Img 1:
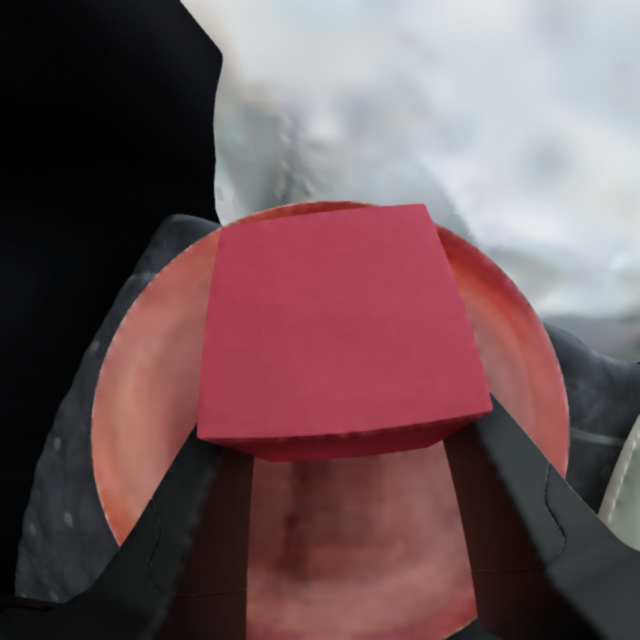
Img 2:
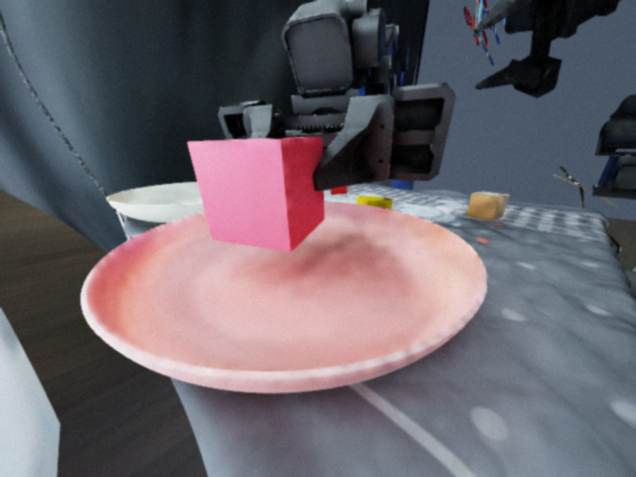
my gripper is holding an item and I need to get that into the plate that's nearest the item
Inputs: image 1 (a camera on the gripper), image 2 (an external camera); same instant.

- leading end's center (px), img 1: [342, 383]
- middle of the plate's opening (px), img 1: [309, 414]
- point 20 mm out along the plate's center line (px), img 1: [298, 405]
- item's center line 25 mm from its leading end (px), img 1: [338, 353]
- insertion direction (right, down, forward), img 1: [0.11, 0.42, 0.90]
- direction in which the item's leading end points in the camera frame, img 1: [0.11, 0.49, 0.87]
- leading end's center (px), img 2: [273, 229]
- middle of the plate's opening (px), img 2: [298, 232]
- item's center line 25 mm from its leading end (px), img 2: [268, 188]
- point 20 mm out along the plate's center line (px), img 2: [297, 201]
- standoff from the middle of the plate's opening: 0.35 cm
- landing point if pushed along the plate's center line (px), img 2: [273, 234]
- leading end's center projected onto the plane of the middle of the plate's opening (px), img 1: [343, 385]
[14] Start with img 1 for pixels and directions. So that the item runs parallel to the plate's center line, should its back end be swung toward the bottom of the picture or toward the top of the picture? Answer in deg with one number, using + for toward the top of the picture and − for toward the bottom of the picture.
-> -4
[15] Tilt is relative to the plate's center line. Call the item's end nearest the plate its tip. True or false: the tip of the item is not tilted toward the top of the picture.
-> True
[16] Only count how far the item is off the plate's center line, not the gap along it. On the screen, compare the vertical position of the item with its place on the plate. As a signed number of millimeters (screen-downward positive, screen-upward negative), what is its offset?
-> -10.0 mm
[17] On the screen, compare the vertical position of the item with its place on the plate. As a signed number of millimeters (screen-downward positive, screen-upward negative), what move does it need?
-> +10.0 mm
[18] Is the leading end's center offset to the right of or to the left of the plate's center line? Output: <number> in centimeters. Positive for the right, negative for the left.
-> +1.16
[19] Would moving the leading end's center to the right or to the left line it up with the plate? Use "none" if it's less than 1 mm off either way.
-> left
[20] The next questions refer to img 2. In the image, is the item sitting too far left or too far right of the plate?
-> Left
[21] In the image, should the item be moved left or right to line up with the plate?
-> Right
